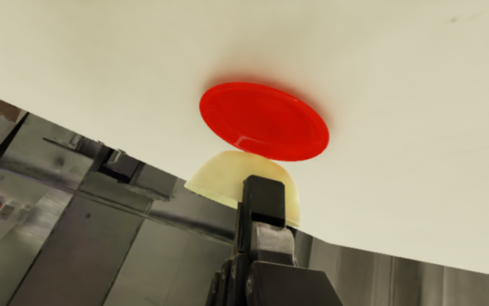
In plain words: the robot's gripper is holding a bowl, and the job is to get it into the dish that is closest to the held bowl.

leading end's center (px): [256, 160]
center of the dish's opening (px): [259, 129]
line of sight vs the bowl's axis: 74°
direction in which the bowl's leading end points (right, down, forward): [0.32, -0.90, 0.28]
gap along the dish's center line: 22.8 mm
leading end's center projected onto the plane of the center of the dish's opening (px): [265, 134]
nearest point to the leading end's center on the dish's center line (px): [250, 156]
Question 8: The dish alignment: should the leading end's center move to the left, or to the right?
left
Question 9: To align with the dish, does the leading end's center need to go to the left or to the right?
left
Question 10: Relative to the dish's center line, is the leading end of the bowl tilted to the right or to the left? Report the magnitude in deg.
1° right
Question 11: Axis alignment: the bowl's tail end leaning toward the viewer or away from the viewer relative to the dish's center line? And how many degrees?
5° away
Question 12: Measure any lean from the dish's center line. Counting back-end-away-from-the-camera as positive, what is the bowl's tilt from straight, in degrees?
5 degrees
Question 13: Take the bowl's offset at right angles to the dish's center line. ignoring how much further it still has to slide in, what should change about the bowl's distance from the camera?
make it closer
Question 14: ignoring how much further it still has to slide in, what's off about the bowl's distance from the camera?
it's too far
